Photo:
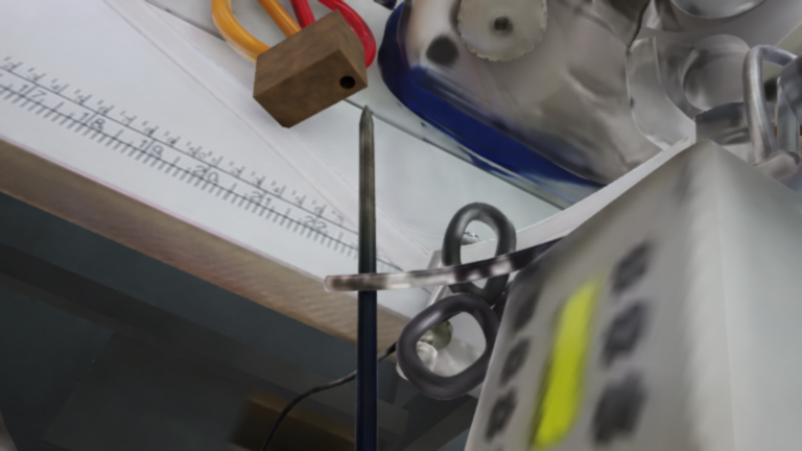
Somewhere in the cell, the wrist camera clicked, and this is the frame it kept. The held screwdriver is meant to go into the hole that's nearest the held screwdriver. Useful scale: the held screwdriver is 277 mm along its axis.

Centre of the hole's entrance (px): (347, 82)
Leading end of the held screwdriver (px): (366, 105)
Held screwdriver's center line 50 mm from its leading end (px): (365, 193)
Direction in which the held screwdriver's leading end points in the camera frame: [-0.03, -0.81, 0.59]
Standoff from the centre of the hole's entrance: 21.3 mm
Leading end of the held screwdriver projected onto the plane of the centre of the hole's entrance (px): (363, 76)
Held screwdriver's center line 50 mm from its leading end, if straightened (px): (374, 190)
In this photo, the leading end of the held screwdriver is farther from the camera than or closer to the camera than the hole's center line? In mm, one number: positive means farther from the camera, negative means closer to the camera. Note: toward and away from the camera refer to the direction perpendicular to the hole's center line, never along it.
-2.7
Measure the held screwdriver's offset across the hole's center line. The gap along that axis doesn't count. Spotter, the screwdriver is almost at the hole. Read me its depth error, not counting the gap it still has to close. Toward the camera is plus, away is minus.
+2.7 mm
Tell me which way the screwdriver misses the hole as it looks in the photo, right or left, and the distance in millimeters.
Right, 7.6 millimeters
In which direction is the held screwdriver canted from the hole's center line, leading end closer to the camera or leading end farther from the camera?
Closer
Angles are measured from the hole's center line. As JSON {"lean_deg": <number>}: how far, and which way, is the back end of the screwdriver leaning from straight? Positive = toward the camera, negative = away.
{"lean_deg": -2.2}
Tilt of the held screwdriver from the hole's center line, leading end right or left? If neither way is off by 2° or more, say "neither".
Right
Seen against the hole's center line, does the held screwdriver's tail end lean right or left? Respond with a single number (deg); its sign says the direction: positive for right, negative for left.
-4.4
